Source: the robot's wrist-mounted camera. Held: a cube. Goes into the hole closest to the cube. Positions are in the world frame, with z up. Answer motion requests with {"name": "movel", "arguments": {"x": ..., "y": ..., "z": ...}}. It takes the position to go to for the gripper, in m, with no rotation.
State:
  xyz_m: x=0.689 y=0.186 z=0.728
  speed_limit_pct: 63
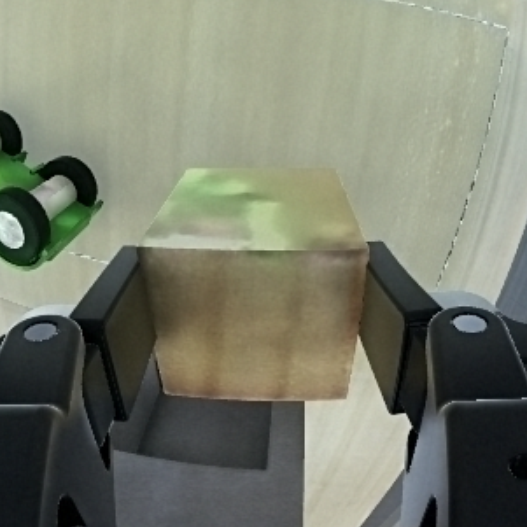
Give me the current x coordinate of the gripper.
0.689 m
